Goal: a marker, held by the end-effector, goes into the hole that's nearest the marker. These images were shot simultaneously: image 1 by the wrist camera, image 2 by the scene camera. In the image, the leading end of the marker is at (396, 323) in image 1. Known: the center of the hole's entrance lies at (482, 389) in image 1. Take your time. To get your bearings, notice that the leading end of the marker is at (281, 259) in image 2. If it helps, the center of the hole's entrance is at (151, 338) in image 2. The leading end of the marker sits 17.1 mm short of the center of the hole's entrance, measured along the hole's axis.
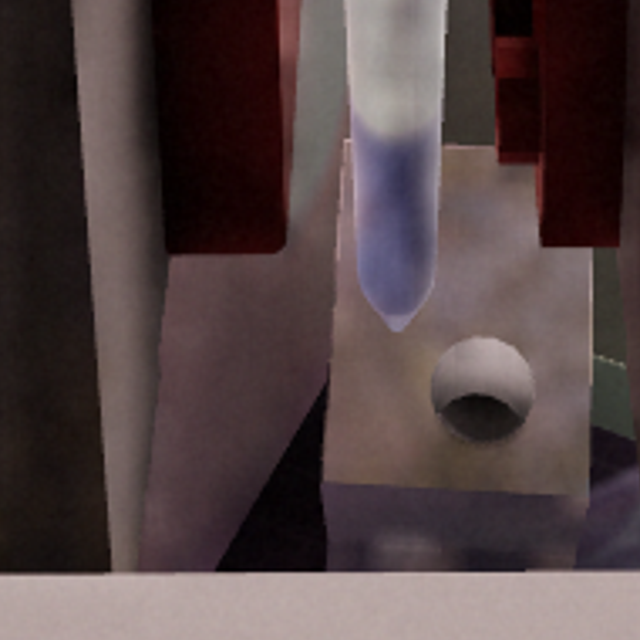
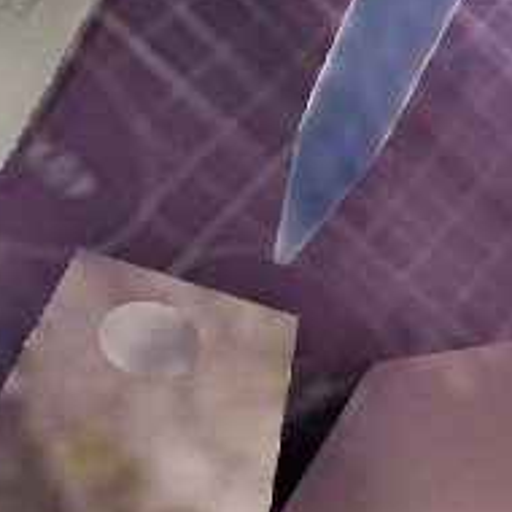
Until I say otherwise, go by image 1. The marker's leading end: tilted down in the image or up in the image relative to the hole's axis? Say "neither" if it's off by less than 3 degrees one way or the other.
neither

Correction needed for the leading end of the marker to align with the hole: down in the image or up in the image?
Down

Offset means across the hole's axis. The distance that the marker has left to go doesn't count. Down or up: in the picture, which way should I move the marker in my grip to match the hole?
down
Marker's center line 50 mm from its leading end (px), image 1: (396, 128)
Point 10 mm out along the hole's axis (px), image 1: (484, 362)
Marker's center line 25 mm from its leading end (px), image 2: (390, 31)
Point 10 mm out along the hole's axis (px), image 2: (176, 273)
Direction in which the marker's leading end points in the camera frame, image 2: [-0.44, 0.70, 0.56]
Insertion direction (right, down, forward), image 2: [-0.45, 0.71, 0.55]
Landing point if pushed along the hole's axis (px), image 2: (227, 369)
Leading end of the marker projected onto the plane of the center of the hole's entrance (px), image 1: (398, 372)
